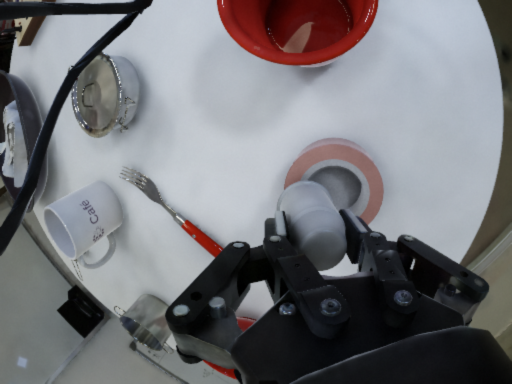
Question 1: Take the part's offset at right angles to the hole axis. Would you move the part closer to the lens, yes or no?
Yes

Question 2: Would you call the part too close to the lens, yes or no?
No

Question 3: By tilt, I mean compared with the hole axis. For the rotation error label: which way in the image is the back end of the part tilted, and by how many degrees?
Right, 15°

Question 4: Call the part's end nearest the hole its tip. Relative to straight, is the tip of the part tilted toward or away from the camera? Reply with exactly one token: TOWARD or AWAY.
AWAY

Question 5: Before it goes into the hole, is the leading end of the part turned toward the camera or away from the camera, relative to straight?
away

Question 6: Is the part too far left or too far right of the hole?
left
